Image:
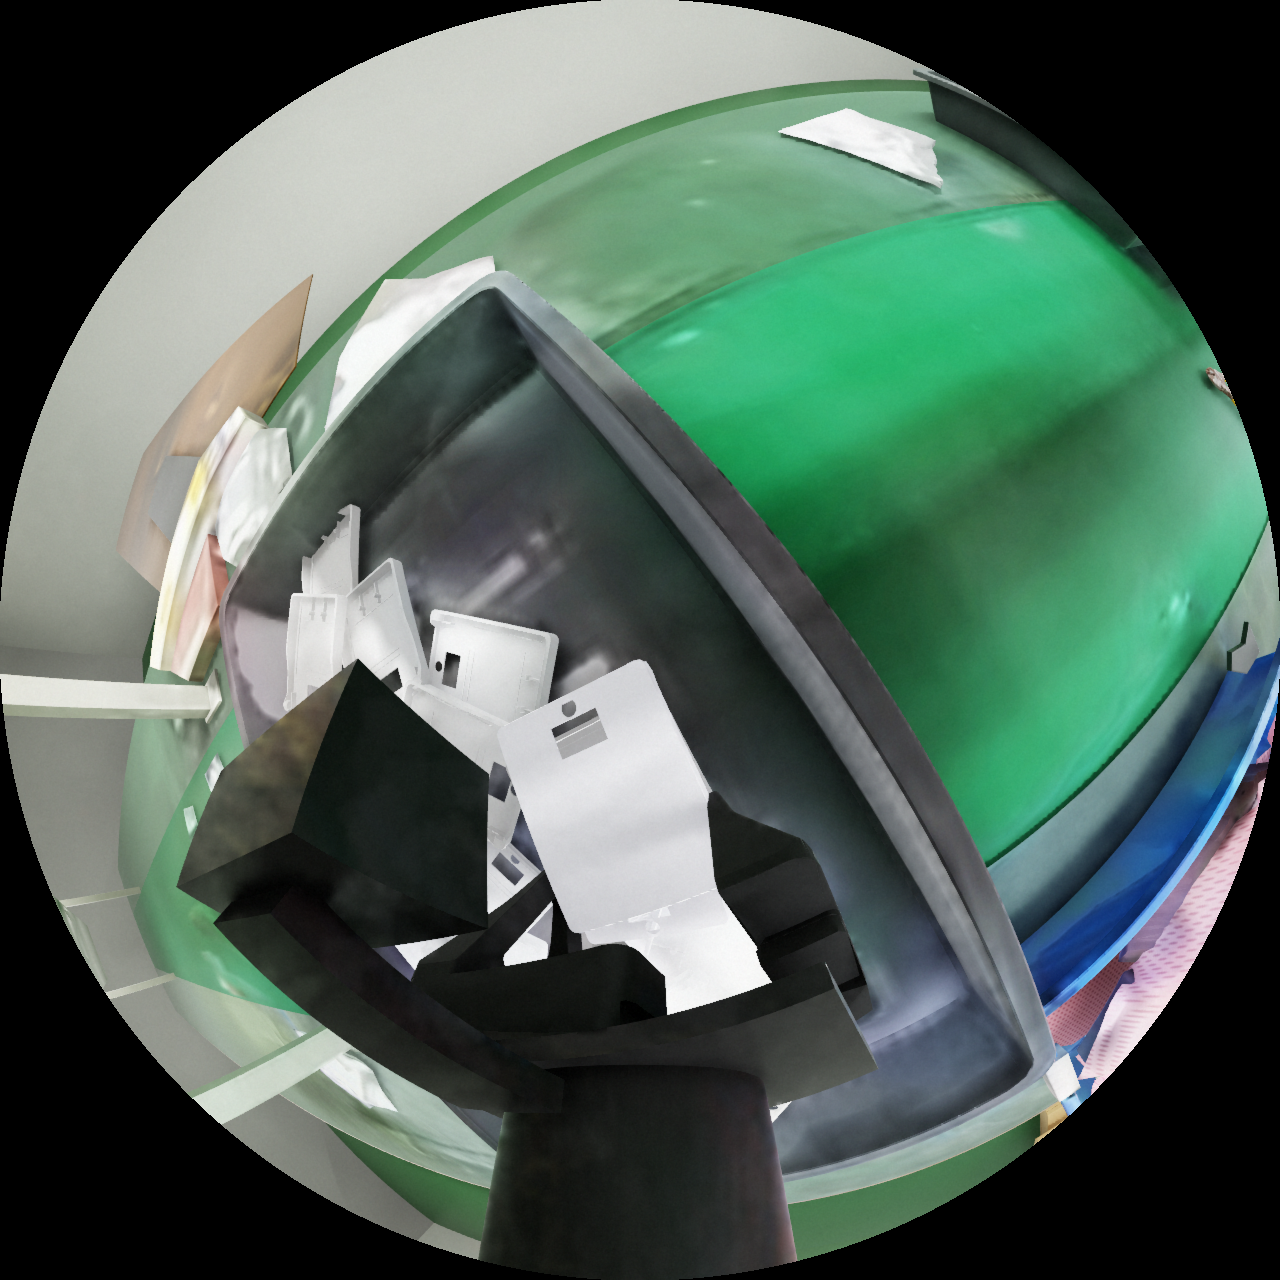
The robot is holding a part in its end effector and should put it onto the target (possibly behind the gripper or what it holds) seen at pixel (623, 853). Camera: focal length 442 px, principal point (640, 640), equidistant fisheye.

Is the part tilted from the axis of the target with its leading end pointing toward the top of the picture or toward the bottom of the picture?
Down

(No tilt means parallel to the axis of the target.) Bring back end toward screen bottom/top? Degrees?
Toward screen bottom, 12°

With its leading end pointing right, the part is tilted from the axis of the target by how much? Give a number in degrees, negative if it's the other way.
0

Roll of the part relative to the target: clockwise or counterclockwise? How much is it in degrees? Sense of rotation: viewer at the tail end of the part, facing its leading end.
7° counterclockwise

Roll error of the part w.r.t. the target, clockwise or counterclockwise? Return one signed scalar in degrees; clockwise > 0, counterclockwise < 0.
-7

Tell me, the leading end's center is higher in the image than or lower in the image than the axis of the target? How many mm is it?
27.4 mm higher

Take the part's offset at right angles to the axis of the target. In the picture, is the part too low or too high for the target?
It's too high in the picture.
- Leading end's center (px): (614, 800)
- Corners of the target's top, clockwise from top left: (522, 776), (664, 732), (732, 923), (589, 946)
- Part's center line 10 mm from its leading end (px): (605, 802)
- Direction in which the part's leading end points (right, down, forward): [0.26, 0.28, 0.92]
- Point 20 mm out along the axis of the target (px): (606, 871)
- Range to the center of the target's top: 19.2 cm
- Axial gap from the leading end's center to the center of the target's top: 13.4 mm
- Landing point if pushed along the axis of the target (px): (625, 792)
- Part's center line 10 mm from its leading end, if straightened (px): (605, 807)
